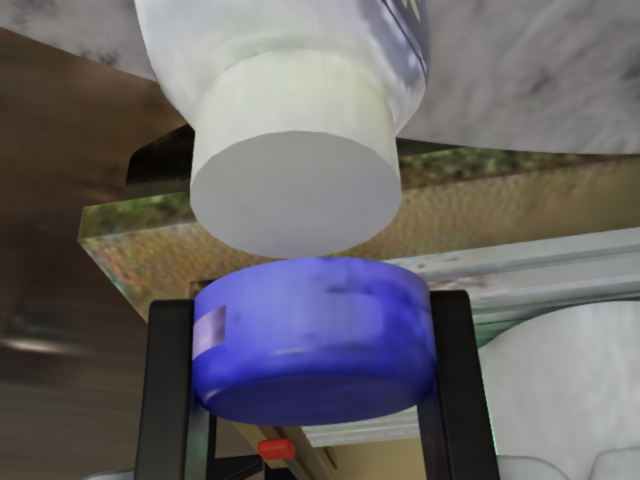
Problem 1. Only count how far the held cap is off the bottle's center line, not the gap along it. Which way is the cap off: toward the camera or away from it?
Away from the camera, 8.4 mm.
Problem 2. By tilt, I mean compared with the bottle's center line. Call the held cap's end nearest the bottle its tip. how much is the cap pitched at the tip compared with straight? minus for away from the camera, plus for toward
+7.5°
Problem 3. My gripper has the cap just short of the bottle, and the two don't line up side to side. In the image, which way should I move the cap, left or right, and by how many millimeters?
Left, 2.1 mm
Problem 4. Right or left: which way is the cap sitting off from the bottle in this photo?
right
